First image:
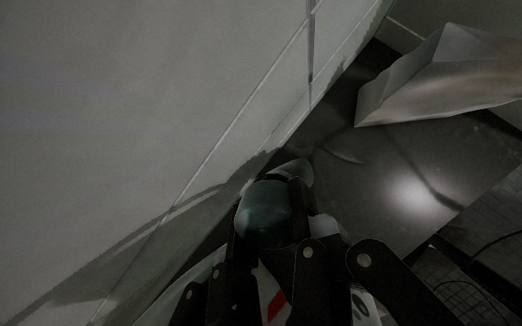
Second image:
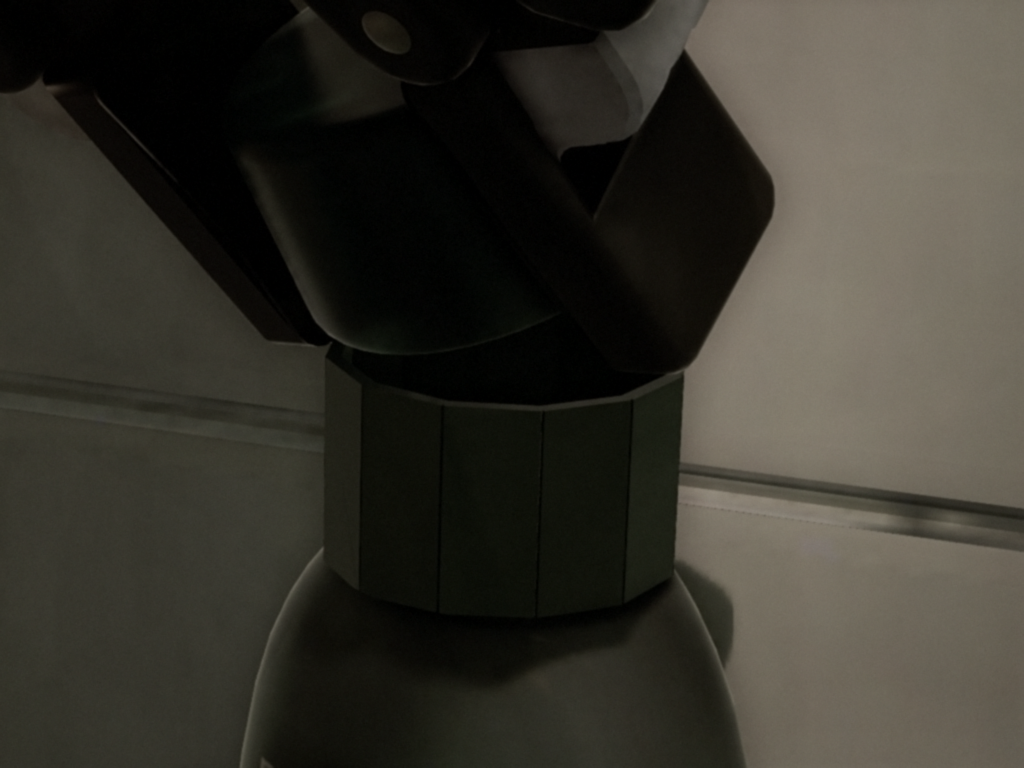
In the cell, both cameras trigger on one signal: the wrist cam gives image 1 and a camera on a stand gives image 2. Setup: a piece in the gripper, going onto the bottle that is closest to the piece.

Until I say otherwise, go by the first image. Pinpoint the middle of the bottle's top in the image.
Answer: (273, 196)

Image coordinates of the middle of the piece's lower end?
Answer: (270, 200)

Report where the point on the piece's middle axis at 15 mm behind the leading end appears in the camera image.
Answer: (267, 218)

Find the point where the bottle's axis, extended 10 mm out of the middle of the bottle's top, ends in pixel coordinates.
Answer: (270, 200)

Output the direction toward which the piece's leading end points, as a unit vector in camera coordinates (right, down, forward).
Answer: [0.17, -0.52, 0.84]

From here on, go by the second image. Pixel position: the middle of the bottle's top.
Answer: (507, 350)

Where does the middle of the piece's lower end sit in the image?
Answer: (506, 246)

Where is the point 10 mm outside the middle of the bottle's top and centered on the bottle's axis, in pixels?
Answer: (509, 244)

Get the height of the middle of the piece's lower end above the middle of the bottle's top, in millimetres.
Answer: 9.7

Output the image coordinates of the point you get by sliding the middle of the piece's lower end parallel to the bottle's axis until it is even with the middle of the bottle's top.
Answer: (503, 350)

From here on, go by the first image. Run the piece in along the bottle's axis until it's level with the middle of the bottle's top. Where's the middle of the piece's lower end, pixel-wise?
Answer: (273, 196)

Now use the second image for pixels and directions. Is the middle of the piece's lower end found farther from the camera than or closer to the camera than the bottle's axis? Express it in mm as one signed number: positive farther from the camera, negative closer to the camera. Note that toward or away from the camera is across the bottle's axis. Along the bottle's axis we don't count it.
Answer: 0.1

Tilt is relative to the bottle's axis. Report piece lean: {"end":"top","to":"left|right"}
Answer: {"end":"top","to":"left"}

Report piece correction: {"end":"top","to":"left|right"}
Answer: {"end":"top","to":"right"}

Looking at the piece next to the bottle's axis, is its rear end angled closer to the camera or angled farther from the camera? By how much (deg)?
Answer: 14° closer

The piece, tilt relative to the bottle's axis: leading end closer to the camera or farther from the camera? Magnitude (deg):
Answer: 14° farther

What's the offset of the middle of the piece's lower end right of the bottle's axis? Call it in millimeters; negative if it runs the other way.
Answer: -0.3

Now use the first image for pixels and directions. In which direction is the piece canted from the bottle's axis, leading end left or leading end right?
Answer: left

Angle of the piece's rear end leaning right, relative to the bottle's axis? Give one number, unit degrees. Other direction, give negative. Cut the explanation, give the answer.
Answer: 4
